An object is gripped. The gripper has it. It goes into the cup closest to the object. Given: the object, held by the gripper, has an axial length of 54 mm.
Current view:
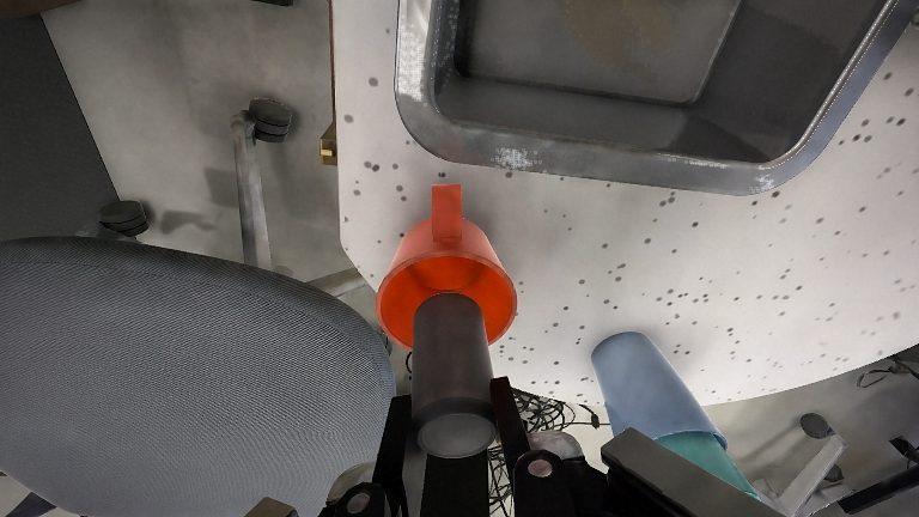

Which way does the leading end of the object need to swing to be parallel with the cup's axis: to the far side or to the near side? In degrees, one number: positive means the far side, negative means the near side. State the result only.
-1
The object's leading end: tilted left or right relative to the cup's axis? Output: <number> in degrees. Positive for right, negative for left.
-1
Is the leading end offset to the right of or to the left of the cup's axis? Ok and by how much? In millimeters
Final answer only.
right, 0.3 mm
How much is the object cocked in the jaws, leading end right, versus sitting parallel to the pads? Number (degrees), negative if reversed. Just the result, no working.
1
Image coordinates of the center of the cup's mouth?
[447, 310]
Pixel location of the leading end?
[447, 313]
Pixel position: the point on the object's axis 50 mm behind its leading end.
[455, 425]
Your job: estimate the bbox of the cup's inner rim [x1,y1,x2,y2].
[380, 256, 511, 355]
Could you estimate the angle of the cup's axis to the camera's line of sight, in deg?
42°
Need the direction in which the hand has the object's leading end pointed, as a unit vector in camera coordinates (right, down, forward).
[-0.07, -0.56, 0.83]
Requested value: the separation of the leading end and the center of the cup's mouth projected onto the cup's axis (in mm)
1.8 mm
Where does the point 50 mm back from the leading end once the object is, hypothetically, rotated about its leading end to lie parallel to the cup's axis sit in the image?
[452, 426]
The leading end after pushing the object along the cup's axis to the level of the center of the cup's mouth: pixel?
[447, 310]
